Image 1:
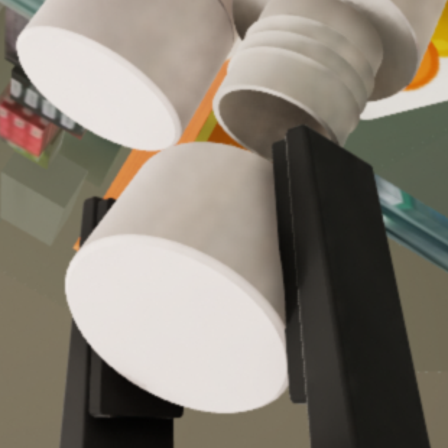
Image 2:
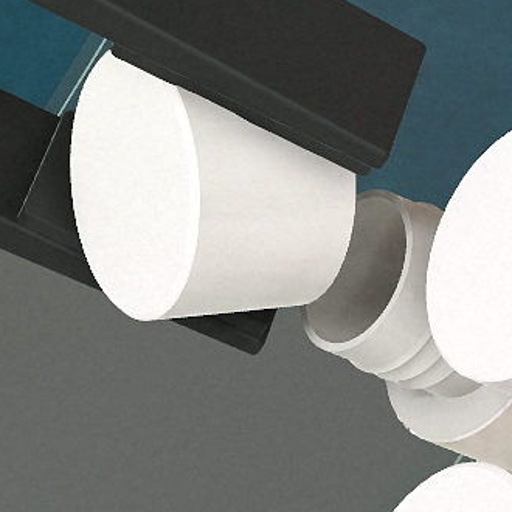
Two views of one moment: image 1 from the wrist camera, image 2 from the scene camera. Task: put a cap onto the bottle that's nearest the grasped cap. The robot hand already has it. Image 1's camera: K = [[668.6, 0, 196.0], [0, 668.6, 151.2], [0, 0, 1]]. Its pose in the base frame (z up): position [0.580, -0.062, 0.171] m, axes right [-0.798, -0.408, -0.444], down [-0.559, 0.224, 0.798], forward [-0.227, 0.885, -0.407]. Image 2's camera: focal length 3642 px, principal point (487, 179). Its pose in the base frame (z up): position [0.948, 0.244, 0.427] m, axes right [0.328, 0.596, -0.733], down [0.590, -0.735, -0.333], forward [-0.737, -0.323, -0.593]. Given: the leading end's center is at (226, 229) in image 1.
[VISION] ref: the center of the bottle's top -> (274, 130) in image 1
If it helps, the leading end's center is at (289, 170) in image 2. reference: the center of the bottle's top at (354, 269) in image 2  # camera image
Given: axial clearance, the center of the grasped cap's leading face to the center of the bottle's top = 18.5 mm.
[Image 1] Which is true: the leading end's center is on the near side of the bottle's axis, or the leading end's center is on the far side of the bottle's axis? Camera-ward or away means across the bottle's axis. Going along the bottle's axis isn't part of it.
far side
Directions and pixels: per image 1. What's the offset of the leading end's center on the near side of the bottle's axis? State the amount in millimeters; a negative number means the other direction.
-10
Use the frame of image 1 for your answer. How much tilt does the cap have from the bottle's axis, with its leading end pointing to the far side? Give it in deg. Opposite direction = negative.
24
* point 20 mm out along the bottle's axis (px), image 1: (229, 218)
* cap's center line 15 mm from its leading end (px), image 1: (197, 284)
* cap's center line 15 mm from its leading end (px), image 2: (199, 177)
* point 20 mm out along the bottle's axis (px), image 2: (253, 226)
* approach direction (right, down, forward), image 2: [0.73, 0.33, 0.59]
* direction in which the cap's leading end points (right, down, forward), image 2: [0.85, -0.07, 0.53]
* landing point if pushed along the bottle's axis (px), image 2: (382, 210)
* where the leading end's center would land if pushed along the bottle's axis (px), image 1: (265, 152)
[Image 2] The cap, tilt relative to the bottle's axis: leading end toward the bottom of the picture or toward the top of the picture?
up
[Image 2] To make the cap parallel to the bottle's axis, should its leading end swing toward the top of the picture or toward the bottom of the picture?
down
